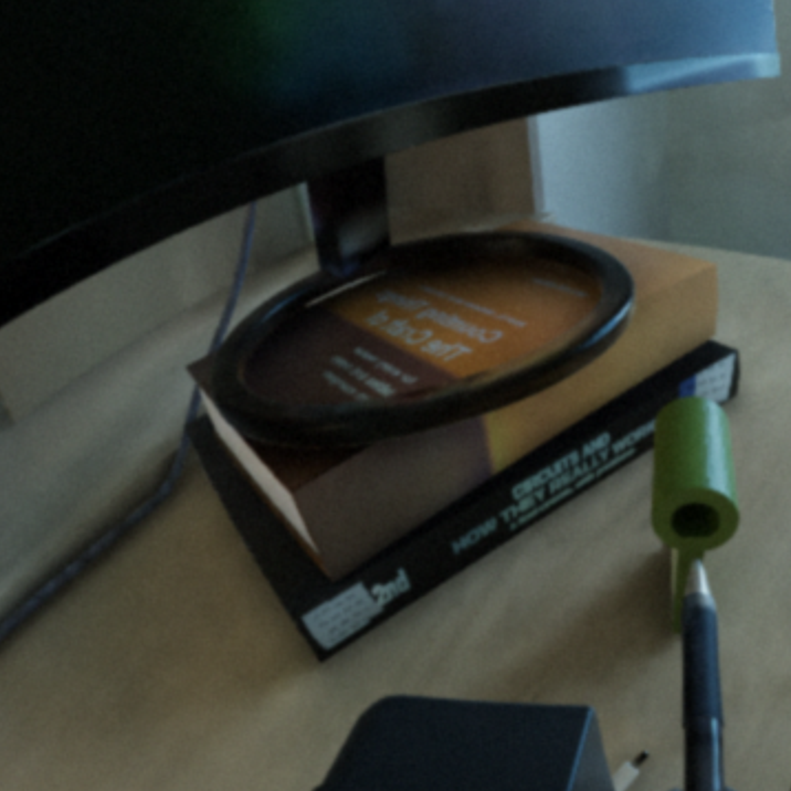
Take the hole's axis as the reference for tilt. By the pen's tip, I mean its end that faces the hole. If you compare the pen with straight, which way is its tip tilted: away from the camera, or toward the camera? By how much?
Toward the camera, 1.9 degrees
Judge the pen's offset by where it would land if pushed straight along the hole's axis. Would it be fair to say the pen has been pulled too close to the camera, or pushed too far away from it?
pushed
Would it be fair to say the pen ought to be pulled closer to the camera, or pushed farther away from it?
pulled
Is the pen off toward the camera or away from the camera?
away from the camera
